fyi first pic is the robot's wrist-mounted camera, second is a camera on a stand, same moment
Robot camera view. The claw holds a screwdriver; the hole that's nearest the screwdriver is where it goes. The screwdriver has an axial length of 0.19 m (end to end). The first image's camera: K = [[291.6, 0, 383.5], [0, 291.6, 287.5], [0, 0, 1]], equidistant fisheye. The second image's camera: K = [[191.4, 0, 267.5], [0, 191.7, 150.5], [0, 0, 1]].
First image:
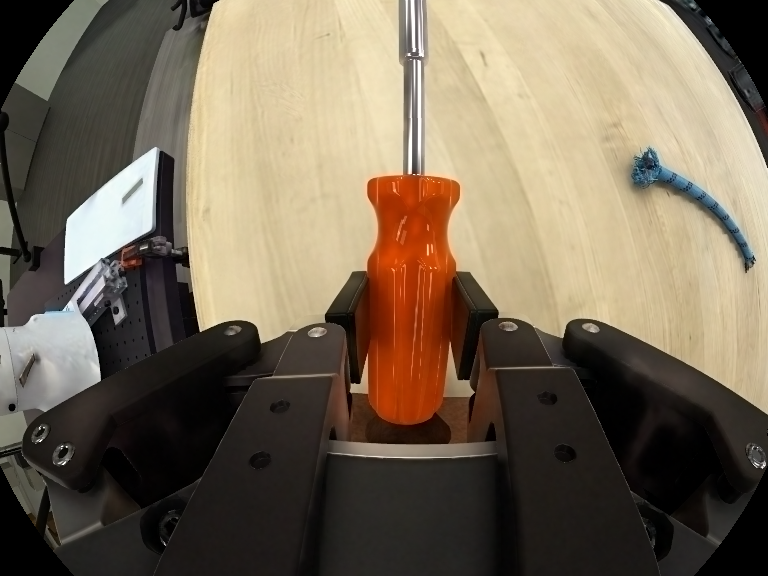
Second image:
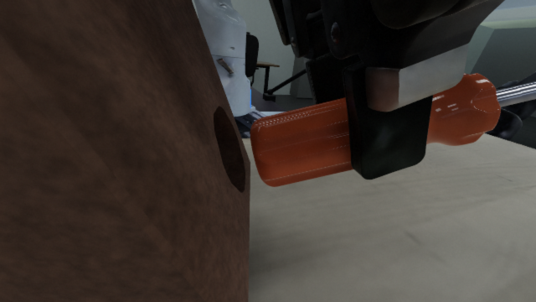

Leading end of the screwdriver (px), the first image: (404,407)
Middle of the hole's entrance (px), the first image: (408,432)
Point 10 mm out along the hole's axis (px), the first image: (410,414)
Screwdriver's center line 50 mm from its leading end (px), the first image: (410,287)
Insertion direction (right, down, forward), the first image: [-0.02, 0.95, 0.30]
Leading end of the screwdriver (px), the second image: (255,155)
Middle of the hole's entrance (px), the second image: (232,149)
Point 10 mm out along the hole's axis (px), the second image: (256,142)
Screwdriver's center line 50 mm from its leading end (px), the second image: (373,127)
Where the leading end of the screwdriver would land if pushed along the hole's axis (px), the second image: (237,160)
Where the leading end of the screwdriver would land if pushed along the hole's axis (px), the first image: (403,421)

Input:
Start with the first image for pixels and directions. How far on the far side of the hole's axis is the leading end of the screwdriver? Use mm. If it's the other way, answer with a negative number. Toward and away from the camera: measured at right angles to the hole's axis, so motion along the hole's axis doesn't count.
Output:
+6

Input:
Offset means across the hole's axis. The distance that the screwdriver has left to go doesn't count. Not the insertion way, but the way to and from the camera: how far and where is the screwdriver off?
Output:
6 mm too far from the camera

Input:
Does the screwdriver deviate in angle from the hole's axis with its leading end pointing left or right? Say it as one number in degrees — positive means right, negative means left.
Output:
0

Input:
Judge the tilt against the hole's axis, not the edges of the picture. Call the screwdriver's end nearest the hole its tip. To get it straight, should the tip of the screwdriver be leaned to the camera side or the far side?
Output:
Lean it 2° to the far side.

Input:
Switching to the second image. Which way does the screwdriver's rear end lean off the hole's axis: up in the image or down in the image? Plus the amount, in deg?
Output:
Down, 2 deg

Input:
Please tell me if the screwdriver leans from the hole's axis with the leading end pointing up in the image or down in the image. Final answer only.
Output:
Up
